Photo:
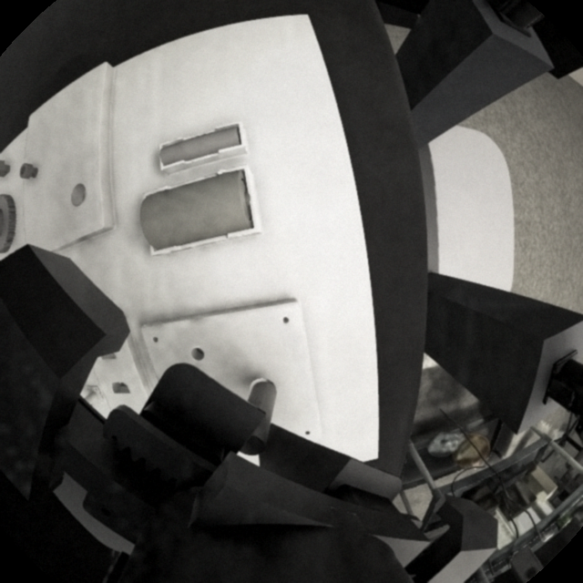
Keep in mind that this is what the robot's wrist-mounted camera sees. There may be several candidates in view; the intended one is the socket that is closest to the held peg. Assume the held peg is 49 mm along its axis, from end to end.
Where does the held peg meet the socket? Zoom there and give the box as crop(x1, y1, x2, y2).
crop(210, 370, 320, 480)
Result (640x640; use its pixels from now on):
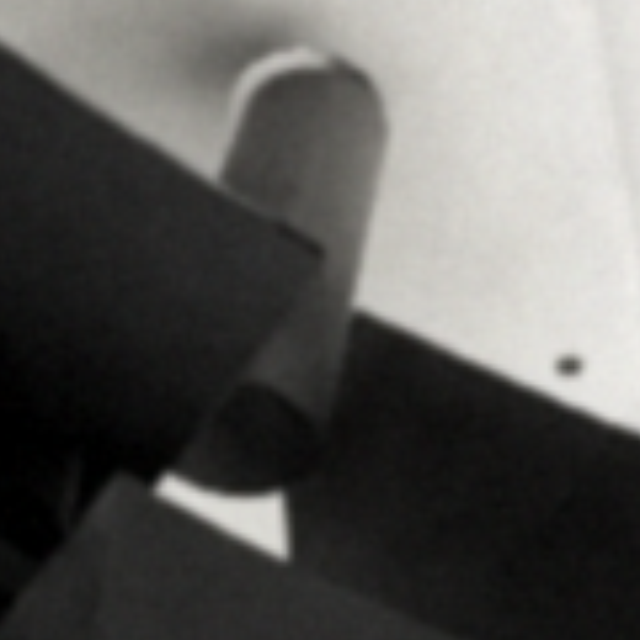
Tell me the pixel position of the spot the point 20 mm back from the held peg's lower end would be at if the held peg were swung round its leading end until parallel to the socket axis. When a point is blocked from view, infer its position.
[301, 232]
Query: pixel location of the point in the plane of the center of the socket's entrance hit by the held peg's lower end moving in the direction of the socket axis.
[322, 88]
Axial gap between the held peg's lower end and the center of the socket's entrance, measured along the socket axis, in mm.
8.0 mm
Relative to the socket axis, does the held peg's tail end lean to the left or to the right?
left
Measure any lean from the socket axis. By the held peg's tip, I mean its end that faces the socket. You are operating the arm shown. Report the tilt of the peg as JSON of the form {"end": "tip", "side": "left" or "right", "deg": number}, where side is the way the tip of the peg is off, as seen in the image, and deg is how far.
{"end": "tip", "side": "right", "deg": 5}
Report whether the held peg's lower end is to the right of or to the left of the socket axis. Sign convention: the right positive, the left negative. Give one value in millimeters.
1.3
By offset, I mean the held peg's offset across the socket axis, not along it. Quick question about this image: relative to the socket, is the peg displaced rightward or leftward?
It's displaced rightward.
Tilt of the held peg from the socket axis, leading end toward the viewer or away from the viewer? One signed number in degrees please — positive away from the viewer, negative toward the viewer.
-2
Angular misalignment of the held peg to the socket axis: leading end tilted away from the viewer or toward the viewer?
toward
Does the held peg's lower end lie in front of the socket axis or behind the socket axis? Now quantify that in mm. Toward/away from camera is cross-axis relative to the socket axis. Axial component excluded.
3.8 mm in front
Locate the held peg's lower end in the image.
[316, 125]
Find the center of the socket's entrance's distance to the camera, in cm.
17.7 cm
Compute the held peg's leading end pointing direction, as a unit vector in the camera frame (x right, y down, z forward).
[0.07, -0.21, 0.98]
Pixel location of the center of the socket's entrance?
[306, 114]
